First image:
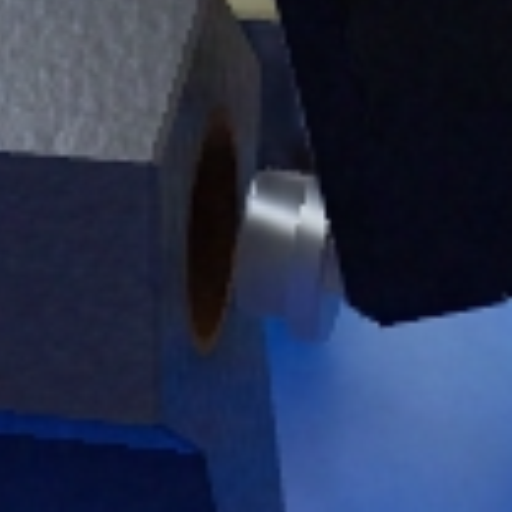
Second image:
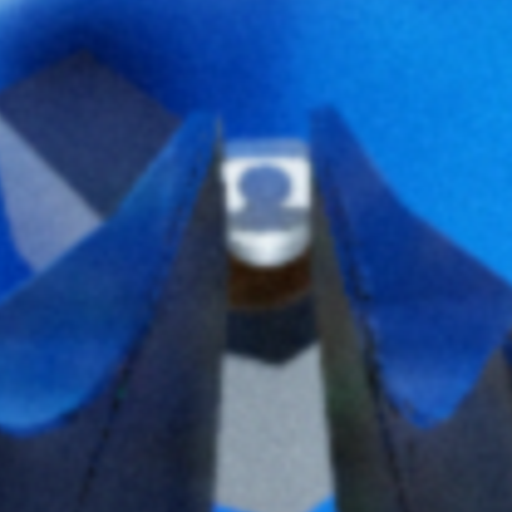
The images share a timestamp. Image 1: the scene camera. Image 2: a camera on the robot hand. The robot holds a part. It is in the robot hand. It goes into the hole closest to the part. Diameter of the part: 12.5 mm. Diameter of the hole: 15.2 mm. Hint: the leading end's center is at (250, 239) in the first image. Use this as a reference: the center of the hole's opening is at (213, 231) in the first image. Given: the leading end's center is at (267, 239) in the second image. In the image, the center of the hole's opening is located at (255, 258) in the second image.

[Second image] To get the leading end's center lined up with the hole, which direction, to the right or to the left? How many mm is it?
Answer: 2 mm left
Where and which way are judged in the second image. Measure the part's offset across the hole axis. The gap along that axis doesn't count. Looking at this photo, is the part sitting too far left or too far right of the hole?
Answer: It's sitting too far right.
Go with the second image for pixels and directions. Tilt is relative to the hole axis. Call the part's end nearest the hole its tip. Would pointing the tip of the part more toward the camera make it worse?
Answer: Yes
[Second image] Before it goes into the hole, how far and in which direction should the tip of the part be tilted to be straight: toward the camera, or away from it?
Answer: 5° away from the camera
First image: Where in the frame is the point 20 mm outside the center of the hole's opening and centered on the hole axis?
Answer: (498, 255)
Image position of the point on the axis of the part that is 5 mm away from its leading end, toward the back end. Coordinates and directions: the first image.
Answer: (321, 252)
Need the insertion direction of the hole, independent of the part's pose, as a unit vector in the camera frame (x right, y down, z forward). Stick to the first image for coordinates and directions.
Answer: [-0.98, -0.12, 0.16]
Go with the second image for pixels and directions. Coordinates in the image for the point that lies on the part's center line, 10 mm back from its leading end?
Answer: (264, 172)
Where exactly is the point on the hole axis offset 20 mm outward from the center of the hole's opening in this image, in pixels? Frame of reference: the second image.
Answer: (246, 132)
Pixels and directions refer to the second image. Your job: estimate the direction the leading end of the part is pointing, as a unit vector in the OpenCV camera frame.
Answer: [0.05, 0.83, 0.55]
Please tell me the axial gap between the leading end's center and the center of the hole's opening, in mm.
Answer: 3
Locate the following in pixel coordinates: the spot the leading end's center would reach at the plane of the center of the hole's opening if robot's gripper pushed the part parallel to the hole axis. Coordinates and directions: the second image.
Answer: (268, 257)
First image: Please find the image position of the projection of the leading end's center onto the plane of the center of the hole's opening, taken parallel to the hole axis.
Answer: (208, 236)
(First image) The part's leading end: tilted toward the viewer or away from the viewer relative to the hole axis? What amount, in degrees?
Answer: 0°
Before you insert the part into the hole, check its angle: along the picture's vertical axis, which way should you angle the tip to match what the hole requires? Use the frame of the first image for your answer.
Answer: Down
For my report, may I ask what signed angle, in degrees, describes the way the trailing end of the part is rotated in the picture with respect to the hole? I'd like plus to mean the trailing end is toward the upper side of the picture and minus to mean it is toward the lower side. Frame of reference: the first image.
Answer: -5°
